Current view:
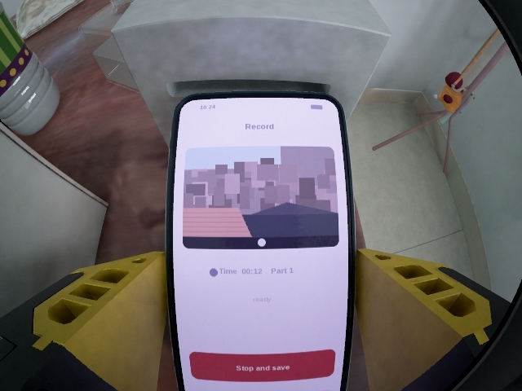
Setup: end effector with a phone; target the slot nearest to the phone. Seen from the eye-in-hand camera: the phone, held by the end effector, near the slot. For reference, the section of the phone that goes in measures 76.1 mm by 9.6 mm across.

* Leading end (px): (259, 93)
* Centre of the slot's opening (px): (247, 87)
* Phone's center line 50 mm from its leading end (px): (260, 205)
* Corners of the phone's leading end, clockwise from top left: (186, 91), (331, 91), (326, 101), (191, 101)
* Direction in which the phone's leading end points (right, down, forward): [-0.01, -0.99, 0.15]
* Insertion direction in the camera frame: [0.00, -0.94, 0.34]
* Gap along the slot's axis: 4.4 mm
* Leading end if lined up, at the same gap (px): (247, 94)
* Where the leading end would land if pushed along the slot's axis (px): (259, 87)
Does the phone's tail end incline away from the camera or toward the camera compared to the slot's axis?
Away
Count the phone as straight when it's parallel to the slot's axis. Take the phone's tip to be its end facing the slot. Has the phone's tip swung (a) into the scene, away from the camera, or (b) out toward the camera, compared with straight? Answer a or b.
b
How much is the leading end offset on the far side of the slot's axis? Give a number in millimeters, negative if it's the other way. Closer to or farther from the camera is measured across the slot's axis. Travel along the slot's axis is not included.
-0.4
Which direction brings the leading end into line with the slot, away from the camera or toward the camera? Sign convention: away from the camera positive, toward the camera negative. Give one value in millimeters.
0.4
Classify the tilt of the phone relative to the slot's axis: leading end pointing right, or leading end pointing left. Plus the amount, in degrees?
Left, 1 degree
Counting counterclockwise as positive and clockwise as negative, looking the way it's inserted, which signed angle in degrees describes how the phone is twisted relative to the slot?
2°
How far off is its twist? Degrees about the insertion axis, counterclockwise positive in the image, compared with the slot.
+2
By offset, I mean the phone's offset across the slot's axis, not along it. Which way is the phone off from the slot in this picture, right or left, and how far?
Right, 5.2 mm
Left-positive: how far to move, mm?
5.2 mm
